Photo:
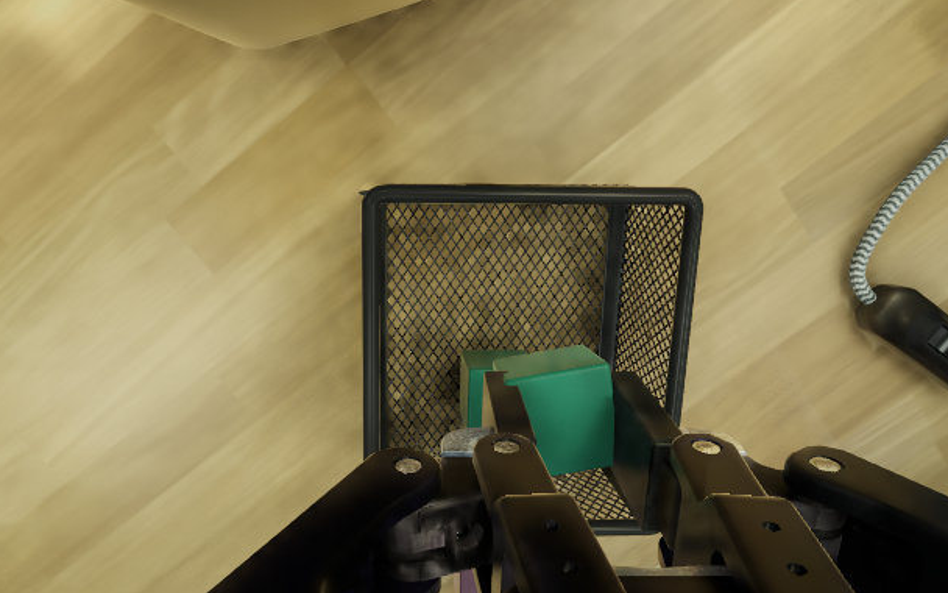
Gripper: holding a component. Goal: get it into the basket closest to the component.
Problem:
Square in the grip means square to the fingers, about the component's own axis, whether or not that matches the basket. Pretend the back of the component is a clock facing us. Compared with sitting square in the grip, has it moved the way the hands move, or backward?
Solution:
It has moved backward, 9°.

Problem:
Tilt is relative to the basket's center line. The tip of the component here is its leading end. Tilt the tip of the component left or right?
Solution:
Left

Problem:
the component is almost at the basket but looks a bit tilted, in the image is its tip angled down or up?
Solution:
its tip is angled down.

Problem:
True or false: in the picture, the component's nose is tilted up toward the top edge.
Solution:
False

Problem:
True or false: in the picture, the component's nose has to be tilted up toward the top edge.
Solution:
True
